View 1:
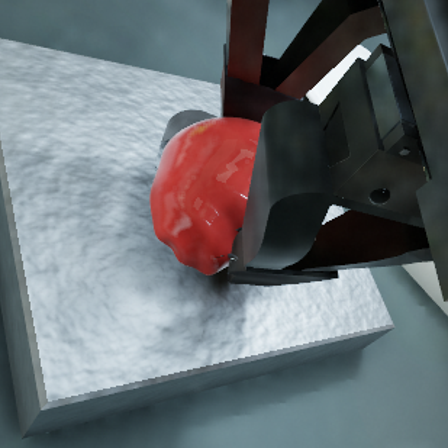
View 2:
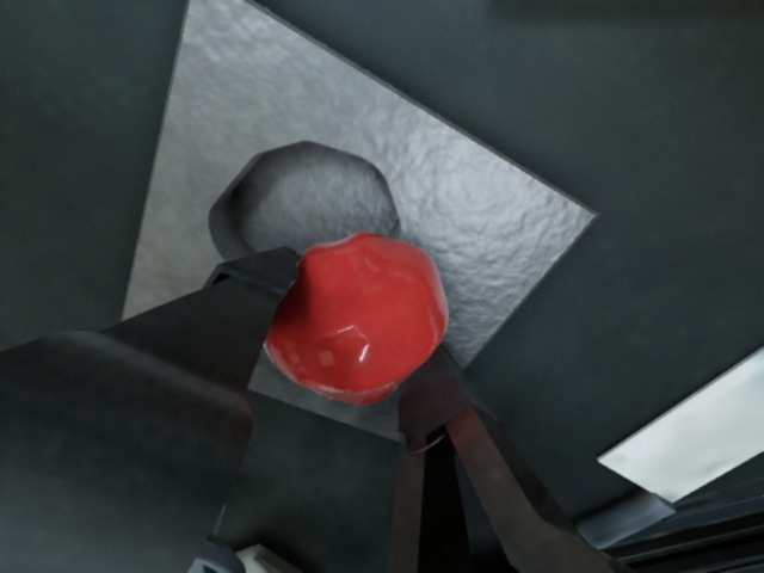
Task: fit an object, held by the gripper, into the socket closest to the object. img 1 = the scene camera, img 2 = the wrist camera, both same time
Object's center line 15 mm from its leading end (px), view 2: (360, 348)
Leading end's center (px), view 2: (358, 316)
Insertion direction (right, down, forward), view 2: [0.00, -0.51, 0.86]

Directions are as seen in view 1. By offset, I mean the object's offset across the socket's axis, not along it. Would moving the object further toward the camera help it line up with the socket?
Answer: No
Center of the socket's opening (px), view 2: (309, 241)
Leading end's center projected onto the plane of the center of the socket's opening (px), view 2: (359, 301)
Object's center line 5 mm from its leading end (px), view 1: (239, 201)
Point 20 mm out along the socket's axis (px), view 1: (258, 136)
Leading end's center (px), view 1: (231, 209)
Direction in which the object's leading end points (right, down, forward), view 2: [-0.10, -0.49, 0.87]

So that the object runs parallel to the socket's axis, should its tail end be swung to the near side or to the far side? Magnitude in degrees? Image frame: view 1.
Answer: 1.0 degrees to the far side
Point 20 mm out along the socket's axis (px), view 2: (295, 274)

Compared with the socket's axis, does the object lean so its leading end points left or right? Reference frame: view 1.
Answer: Left

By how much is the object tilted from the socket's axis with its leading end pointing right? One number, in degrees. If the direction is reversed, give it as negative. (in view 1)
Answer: -6.1
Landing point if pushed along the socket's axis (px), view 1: (220, 224)
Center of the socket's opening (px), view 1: (232, 172)
